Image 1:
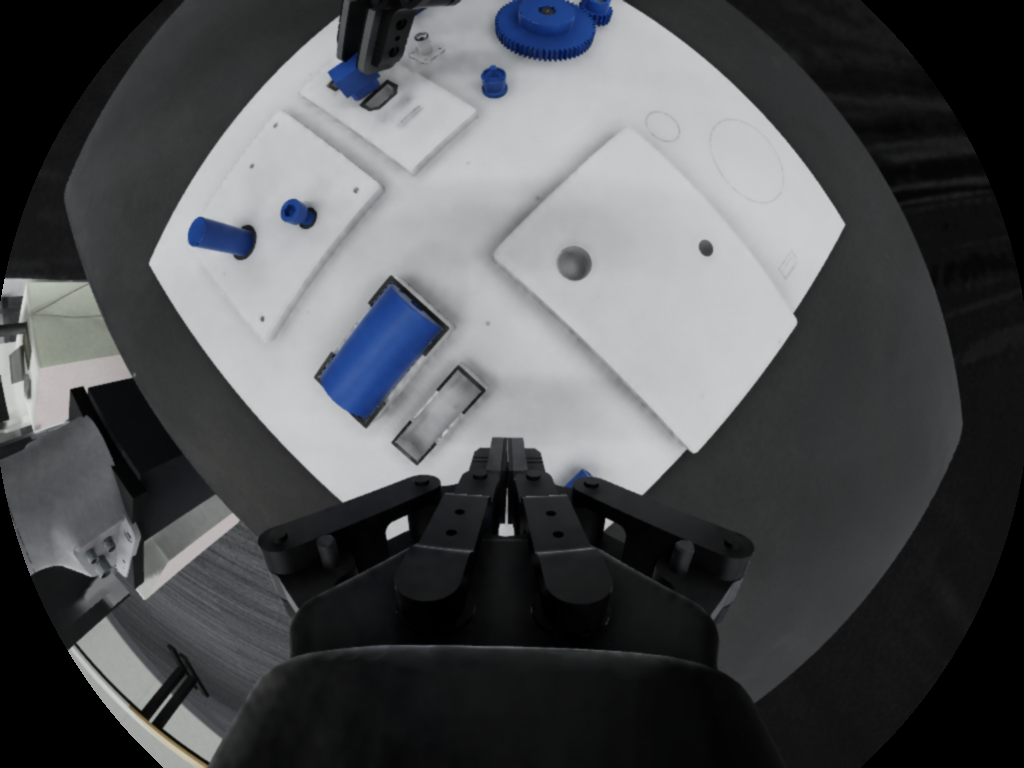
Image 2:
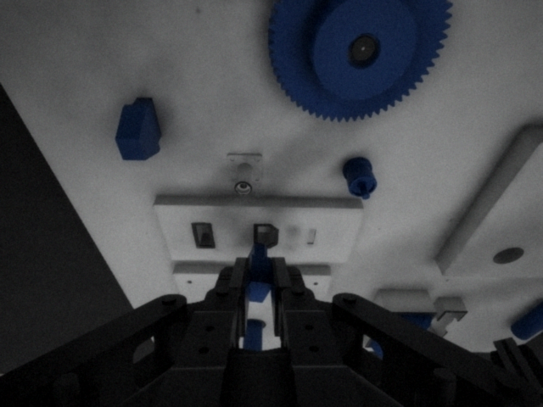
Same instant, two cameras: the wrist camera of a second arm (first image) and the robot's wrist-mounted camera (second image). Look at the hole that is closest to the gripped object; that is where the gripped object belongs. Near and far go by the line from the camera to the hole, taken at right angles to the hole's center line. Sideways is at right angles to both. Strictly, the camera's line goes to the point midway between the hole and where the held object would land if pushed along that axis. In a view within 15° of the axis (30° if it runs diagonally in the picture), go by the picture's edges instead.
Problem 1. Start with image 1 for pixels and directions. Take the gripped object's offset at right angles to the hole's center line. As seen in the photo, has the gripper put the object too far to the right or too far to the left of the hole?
It has put it too far to the left.

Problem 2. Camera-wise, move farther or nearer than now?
Nearer

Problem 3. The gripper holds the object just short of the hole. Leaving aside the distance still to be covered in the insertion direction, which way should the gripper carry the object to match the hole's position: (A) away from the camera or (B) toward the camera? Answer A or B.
B
